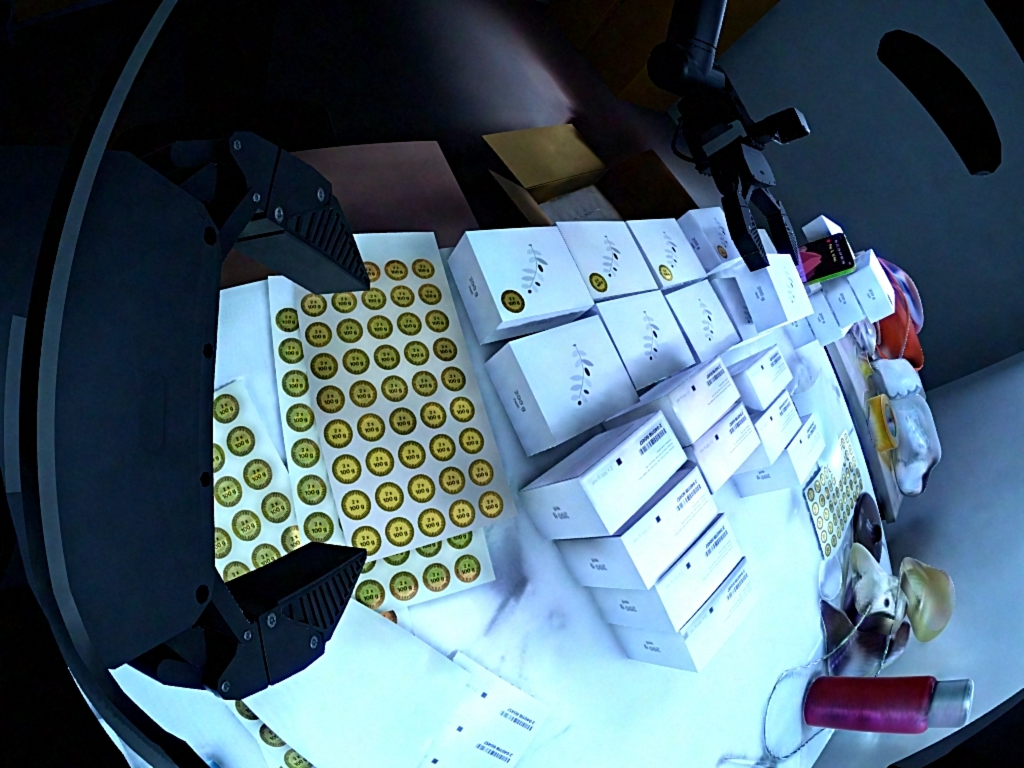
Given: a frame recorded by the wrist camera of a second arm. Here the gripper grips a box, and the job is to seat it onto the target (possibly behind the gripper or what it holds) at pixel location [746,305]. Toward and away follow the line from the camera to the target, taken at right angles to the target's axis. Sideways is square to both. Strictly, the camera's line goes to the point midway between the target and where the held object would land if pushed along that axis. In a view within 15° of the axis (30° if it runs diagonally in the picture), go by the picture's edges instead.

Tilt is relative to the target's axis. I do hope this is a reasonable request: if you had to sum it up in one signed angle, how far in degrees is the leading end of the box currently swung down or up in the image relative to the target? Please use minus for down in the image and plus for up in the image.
+4°

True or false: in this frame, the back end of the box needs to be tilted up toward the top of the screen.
True
